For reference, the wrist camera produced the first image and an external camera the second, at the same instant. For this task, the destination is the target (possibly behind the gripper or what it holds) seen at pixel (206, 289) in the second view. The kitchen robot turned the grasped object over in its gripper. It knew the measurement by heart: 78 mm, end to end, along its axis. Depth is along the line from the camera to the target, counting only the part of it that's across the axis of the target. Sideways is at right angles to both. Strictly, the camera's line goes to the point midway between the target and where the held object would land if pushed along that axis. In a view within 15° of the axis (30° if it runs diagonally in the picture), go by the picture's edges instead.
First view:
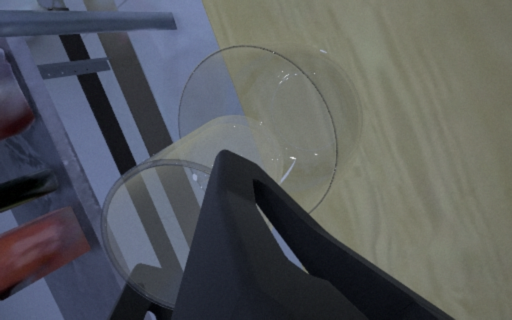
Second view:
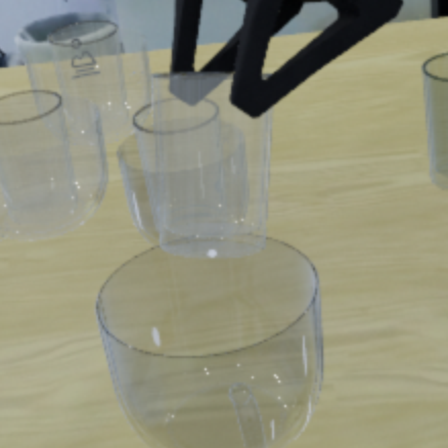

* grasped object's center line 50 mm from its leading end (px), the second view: [213, 137]
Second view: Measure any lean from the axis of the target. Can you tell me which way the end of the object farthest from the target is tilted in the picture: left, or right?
Right
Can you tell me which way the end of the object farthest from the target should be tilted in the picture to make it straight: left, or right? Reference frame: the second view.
Left
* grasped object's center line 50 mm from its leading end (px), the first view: [206, 203]
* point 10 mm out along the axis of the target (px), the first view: [238, 147]
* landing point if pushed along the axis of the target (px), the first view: [256, 149]
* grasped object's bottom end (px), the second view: [212, 249]
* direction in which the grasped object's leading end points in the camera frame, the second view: [0.00, 0.99, 0.13]
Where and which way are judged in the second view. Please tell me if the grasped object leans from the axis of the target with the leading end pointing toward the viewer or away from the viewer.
toward
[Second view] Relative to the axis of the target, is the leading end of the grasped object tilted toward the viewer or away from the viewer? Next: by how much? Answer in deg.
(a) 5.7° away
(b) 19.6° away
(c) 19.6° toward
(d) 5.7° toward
c
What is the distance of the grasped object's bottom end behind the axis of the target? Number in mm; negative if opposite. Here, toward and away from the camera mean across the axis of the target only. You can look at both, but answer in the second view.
+2.8
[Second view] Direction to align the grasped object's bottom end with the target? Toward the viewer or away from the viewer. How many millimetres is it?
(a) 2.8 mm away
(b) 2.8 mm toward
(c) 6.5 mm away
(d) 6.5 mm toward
b
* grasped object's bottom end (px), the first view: [236, 160]
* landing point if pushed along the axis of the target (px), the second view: [218, 284]
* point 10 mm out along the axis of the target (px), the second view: [204, 270]
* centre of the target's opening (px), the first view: [248, 142]
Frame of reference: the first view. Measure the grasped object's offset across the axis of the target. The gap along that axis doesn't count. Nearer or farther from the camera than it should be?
nearer
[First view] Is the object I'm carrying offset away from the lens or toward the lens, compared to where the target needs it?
It's offset toward the lens.
